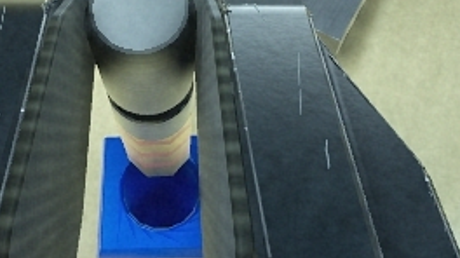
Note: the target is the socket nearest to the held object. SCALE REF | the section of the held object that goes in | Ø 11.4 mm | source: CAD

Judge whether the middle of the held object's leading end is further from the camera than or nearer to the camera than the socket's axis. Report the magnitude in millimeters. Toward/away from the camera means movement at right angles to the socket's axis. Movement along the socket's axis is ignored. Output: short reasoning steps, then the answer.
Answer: Lower end at (158, 146), socket at (161, 189)
Gap along the axis ≈ 4.1 mm
Pushed straight in, it lands at (159, 154)
Its miss has a component of 34.6 px further from the camera
Scale that way ≈ 4.96 px/mm
Offset = 34.6 / 4.96 = 7.0 mm
Final answer: Further, 7.0 mm
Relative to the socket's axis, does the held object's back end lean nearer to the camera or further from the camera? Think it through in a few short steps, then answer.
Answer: If it were straight, the held object would be seen about 24° from end-on
It's seen about 12° from end-on
Its back end leans 24 - 12 = 12° nearer to the camera, so its lower end points further from the camera
Final answer: Nearer
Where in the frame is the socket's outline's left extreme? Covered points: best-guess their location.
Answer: (121, 193)
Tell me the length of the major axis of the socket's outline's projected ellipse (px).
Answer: 79 px
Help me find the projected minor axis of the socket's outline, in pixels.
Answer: 76 px
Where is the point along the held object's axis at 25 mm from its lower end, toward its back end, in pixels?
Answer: (154, 111)
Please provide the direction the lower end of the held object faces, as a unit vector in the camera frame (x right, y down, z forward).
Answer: [0.00, 0.40, 0.92]
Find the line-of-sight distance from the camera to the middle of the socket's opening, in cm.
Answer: 13.4 cm
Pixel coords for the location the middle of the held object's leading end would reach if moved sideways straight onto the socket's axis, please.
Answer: (160, 181)
